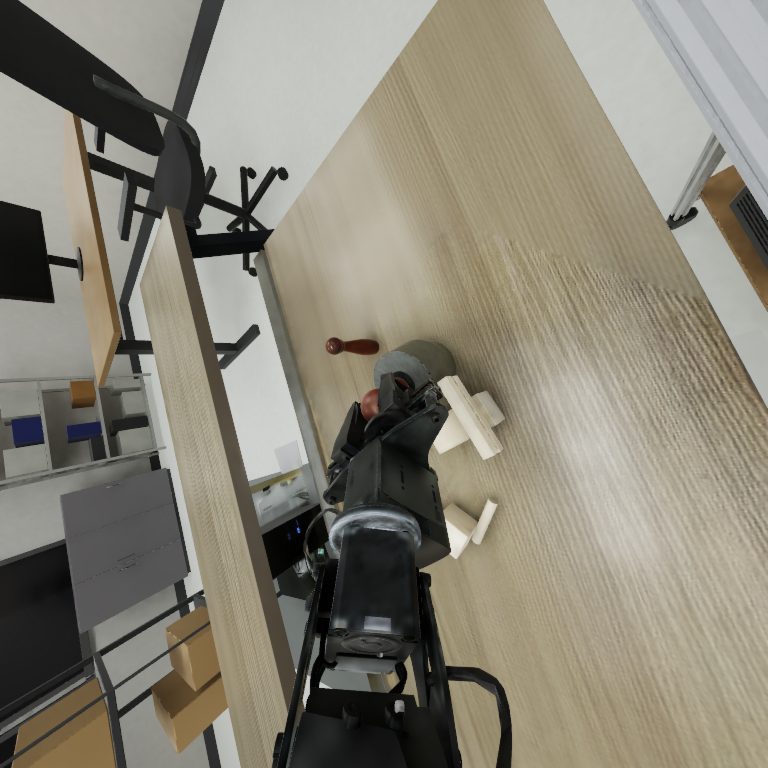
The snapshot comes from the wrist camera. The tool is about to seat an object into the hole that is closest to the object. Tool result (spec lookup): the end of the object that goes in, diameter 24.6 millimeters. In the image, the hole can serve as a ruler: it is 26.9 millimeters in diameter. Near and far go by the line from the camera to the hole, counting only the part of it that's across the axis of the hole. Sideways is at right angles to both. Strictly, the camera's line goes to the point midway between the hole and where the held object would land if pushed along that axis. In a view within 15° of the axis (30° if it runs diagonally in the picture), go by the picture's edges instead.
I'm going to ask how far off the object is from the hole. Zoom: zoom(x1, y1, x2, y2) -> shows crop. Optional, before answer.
zoom(340, 350, 440, 450)
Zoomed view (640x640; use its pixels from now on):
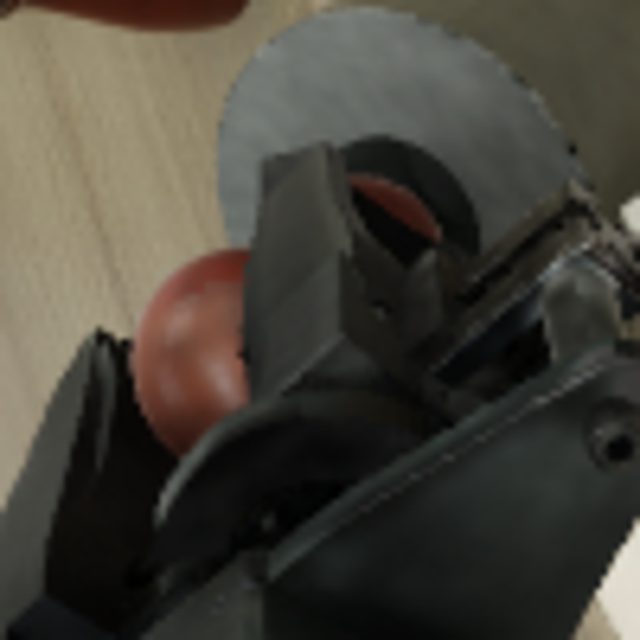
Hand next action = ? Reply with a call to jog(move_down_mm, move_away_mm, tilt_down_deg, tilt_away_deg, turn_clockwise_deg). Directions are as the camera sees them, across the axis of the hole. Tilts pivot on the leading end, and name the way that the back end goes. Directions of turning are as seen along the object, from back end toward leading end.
jog(-0.8, -1.3, -2, 18, 0)
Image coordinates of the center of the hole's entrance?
x=396, y=224
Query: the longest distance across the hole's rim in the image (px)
190 px
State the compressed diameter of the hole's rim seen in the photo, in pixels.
146 px
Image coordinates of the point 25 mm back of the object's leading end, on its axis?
x=312, y=307
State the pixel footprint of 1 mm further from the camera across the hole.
5.4
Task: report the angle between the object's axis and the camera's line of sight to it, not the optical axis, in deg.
23°
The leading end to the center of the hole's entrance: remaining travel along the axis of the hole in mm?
6.9 mm
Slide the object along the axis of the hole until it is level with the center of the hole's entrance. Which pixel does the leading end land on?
x=393, y=233
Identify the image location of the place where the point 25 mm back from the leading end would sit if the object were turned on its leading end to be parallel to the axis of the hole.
x=269, y=333
